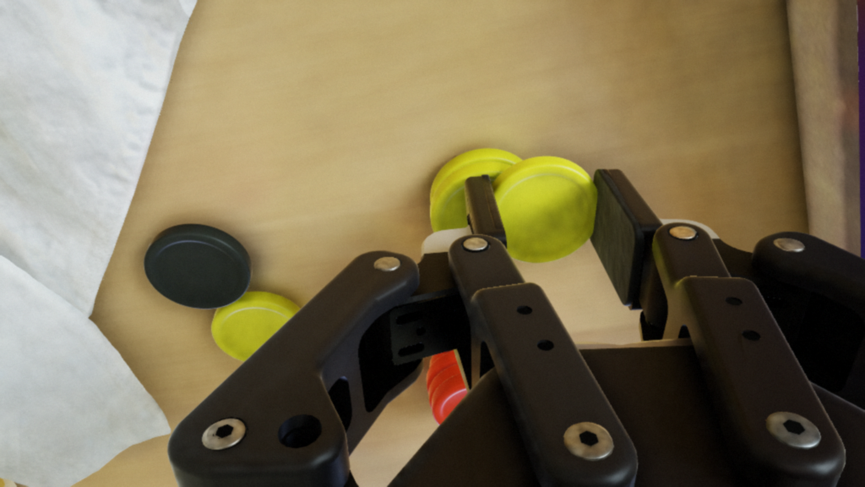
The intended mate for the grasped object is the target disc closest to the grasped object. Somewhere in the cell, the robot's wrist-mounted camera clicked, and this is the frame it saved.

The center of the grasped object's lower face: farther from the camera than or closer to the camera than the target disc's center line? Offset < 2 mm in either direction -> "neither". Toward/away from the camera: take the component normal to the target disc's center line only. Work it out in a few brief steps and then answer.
Leading end at (539, 206), target disc at (486, 218)
Gap along the axis ≈ 1.8 mm
Pushed straight on, it lands at (538, 203)
Its miss has a component of 1.0 px closer to the camera
Scale that way ≈ 2.79 px/mm
Offset = 1.0 / 2.79 = 0.4 mm
Final answer: neither

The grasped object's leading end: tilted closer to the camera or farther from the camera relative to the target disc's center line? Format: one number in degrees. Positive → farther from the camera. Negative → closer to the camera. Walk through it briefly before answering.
If it were straight, the grasped object would be seen about 38° from end-on
It's seen about 32° from end-on
Its rear end leans 38 - 32 = 6° closer to the camera, so its leading end points farther from the camera
Final answer: 6
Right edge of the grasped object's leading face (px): (595, 191)
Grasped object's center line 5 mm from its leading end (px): (542, 215)
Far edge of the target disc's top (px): (498, 258)
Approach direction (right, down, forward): [-0.06, -0.63, 0.78]
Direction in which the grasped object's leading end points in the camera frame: [-0.02, -0.55, 0.84]
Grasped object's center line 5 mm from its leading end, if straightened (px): (543, 217)
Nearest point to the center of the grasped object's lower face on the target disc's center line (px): (487, 222)
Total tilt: 6 deg
